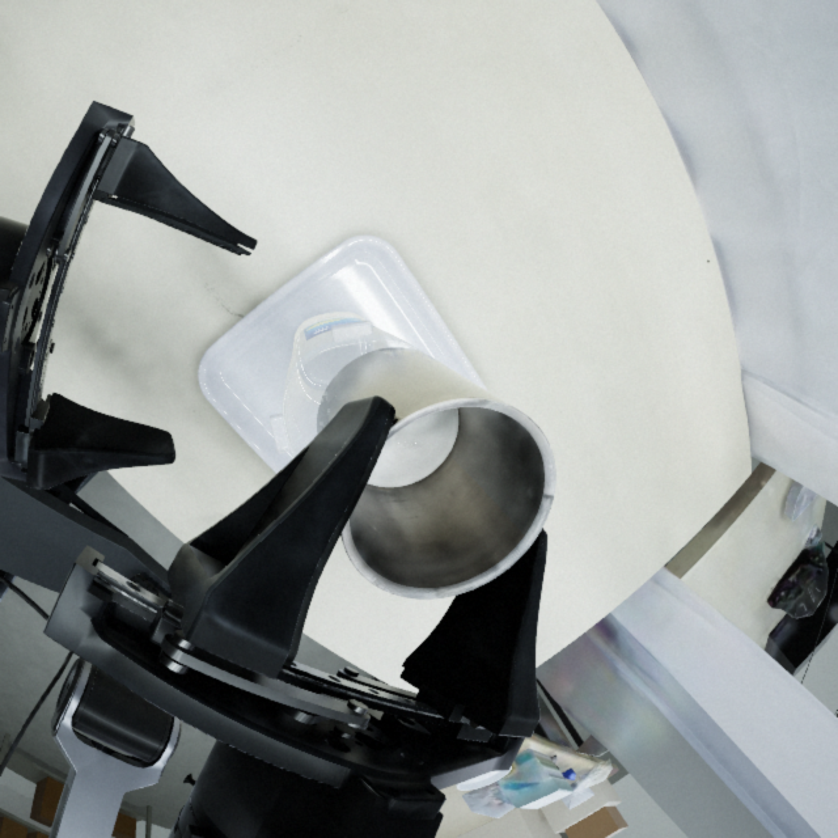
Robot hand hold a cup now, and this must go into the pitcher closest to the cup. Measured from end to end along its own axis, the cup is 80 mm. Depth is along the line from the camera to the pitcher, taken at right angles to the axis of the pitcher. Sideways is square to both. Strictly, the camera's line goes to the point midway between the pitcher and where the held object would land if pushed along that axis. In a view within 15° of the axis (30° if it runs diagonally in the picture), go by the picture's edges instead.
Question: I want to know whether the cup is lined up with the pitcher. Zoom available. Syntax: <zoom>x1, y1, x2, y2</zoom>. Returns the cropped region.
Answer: <zoom>210, 240, 580, 610</zoom>
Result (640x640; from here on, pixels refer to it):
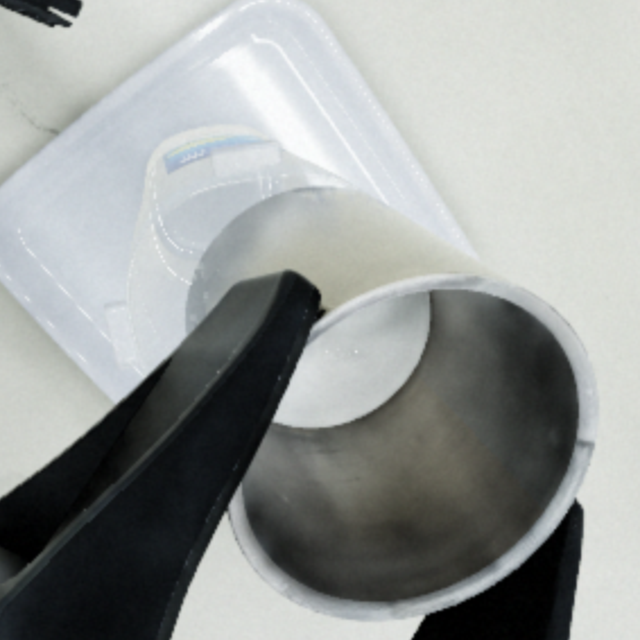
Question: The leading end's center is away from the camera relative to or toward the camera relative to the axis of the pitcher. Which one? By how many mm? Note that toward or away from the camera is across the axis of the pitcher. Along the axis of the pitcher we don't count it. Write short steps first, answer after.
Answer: Leading end at (315, 314), pitcher at (276, 315)
Gap along the axis ≈ 1.0 mm
Pushed straight in, it lands at (315, 313)
Its miss has a component of 17.7 px away from the camera
Scale that way ≈ 3.44 px/mm
Offset = 17.7 / 3.44 = 5.1 mm
So: 5.1 mm away
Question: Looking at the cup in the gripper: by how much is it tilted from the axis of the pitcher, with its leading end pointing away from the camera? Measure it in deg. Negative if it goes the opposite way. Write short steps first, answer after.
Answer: If it were straight, the cup would be seen about 24° from end-on
It's seen about 24° from end-on
Its back end leans 24 - 24 = 0°
So: 0
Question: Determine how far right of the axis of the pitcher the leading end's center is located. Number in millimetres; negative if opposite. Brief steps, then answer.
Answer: Leading end at (315, 314), pitcher at (276, 315)
Gap along the axis ≈ 1.0 mm
Pushed straight in, it lands at (315, 313)
Its miss has a component of 34.3 px right
Scale that way ≈ 3.76 px/mm
Offset = 34.3 / 3.76 = 9.1 mm
So: +9.1
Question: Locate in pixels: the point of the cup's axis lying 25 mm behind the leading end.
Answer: (341, 350)
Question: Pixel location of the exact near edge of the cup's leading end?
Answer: (253, 203)
